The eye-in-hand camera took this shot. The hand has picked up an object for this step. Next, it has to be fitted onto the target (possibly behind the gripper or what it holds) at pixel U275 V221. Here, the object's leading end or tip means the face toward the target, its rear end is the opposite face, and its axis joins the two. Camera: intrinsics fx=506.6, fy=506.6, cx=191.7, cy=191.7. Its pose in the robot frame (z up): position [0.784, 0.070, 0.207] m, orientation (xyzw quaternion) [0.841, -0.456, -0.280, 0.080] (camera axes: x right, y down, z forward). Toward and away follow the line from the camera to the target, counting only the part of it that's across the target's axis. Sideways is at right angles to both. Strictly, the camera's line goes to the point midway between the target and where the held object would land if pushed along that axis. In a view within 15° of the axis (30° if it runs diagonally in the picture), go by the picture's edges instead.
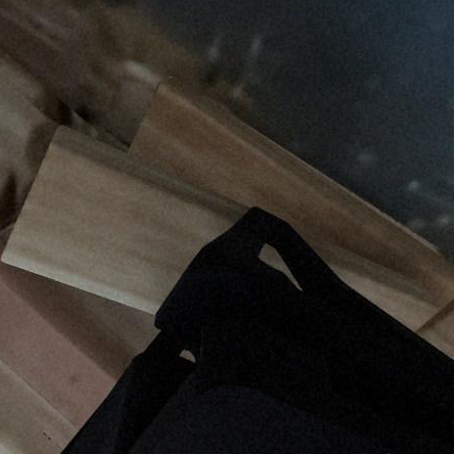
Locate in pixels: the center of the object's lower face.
x=229, y=261

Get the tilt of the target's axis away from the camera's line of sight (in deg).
31°

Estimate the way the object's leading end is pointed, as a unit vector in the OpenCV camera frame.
[-0.05, -0.52, 0.85]

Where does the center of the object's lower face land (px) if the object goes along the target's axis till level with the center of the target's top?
x=261, y=213

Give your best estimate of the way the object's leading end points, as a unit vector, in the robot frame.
[-0.11, 0.44, -0.89]

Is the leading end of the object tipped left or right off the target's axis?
Left

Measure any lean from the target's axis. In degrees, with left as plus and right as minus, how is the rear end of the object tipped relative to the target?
-27°

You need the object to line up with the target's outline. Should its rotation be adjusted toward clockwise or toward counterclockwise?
It should be adjusted toward counterclockwise.

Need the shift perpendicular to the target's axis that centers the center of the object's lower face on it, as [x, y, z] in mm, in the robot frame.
[0.5, -7.1, 0.0]

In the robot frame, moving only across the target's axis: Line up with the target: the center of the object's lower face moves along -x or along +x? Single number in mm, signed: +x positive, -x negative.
0.5

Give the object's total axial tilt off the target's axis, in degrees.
27°

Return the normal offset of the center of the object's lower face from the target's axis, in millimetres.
7.1 mm
